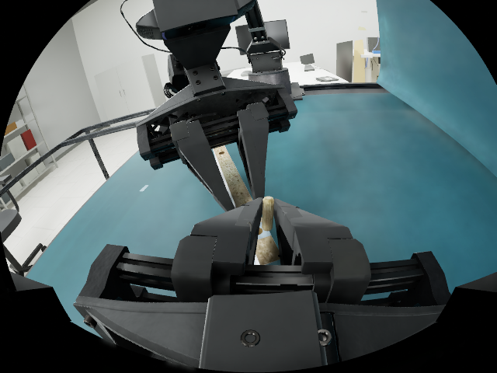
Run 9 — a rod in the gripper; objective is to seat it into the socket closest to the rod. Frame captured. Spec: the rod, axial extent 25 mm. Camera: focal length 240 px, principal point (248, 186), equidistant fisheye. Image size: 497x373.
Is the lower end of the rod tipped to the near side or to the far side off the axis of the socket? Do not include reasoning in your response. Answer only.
Near side
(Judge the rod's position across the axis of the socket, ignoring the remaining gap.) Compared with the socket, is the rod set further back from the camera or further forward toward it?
Further forward
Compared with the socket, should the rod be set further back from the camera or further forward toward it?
Further back
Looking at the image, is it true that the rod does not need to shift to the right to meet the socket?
Yes
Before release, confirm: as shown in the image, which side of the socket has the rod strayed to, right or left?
Right
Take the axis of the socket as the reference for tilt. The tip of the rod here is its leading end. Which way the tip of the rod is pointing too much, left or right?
It points too much to the left.
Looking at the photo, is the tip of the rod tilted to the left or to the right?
To the left.
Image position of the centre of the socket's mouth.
(257, 231)
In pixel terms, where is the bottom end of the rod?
(267, 228)
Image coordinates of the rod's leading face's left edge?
(261, 229)
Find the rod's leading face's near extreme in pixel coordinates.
(267, 231)
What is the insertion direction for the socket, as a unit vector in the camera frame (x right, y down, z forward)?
[0.17, 0.82, 0.54]
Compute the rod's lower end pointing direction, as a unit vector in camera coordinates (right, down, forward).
[-0.01, 0.93, 0.36]
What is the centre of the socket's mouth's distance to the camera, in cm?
18.3 cm
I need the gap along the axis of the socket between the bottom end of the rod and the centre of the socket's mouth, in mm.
5 mm
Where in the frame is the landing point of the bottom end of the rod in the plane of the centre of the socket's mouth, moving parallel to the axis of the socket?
(267, 233)
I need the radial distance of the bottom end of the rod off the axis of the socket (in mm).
8 mm
